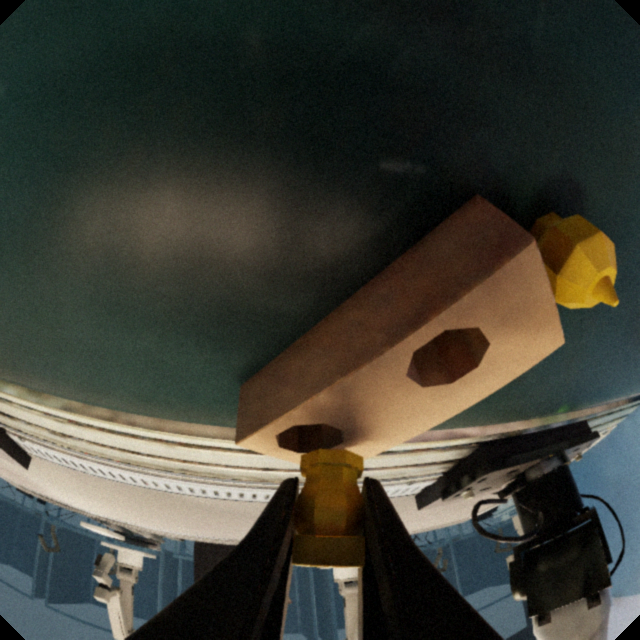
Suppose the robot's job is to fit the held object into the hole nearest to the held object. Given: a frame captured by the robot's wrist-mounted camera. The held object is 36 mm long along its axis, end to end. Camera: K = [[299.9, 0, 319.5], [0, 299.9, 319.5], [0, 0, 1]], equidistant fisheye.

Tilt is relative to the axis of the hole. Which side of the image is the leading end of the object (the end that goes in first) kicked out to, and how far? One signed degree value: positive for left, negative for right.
-7°

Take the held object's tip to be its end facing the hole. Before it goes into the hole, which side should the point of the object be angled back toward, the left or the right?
It should be angled back toward the left.

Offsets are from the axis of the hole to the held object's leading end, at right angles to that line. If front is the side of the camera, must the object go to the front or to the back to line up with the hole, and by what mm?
To the front, 3 mm.

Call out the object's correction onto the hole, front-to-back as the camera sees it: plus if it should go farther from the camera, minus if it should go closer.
-3 mm

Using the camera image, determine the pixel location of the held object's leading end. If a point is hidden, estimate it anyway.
(331, 460)

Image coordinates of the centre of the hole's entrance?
(310, 440)

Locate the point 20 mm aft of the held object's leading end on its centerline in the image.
(329, 518)

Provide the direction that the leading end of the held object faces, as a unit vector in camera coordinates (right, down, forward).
[0.05, -0.67, 0.74]

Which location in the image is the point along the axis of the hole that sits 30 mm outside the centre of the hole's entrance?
(316, 527)

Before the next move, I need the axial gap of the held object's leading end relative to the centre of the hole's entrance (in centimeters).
0.7

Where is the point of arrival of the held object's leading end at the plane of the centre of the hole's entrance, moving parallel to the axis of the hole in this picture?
(330, 442)

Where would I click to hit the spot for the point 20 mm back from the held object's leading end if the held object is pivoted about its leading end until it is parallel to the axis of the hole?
(338, 517)
